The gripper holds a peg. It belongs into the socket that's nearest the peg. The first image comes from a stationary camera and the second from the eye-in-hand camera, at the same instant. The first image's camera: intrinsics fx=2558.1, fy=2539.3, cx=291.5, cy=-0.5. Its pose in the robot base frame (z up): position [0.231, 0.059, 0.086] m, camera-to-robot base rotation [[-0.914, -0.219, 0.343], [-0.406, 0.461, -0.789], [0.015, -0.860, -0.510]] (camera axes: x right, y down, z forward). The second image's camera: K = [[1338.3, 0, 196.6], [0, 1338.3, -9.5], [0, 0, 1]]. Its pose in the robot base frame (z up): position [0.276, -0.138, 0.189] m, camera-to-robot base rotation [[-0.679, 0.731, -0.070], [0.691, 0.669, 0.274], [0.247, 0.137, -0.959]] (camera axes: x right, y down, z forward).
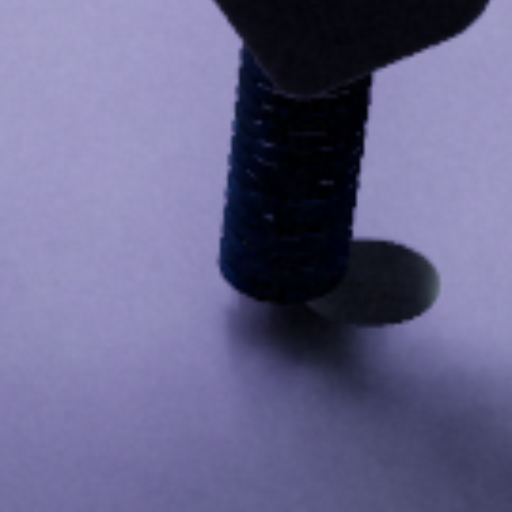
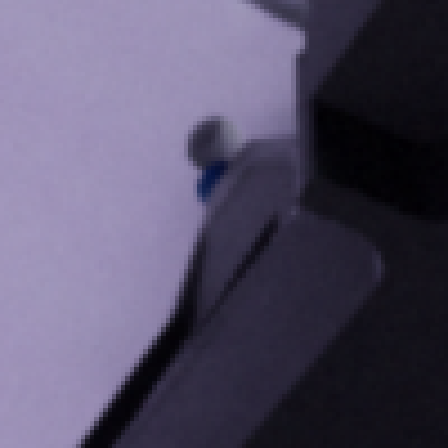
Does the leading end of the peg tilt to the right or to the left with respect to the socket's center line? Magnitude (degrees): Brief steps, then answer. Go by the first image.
Leading end at [282, 267]
10 mm back along its center line: [298, 135]
If it were straight, that would be at [284, 132]
The difference has a component of 13.9 px to the right
At about 16.86 px/mm, that's 13.9 / 16.86 = 0.8 mm
Its tail end leans asin(0.8 / 10) = 5° that way, so its leading end points to the left
Answer: left, 5°

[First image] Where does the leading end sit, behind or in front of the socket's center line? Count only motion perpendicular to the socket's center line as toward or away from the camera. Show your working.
The first image: leading end at [282, 267], socket at [368, 280]
The second image: leading end at [219, 185], socket at [215, 145]
Let g be the gap along the axis, d the offset away from the first image's camera, and s the offset to the right in the first image
s ≈ -5.4 mm
In the first image it looks 0.6 mm out along the axis: 0.8 g + 0.6 d + 0.01 s = 0.6
In the second image it looks 4.7 mm out along the axis: 0.36 g - 0.86 d - 0.37 s = 4.7
Solving: g = 2.4 mm, d = -2.1 mm
Answer: in front

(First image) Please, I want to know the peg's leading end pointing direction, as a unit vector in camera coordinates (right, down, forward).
[-0.10, 0.84, 0.53]

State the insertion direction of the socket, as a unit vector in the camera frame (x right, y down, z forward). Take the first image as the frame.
[-0.02, 0.86, 0.51]

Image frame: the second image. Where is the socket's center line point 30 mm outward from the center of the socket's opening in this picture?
[272, 200]

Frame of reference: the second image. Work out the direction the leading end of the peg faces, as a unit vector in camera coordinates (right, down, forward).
[-0.30, -0.07, 0.95]

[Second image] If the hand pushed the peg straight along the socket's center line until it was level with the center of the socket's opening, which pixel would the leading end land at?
[215, 181]

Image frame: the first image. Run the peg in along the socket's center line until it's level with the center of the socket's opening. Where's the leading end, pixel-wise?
[281, 299]
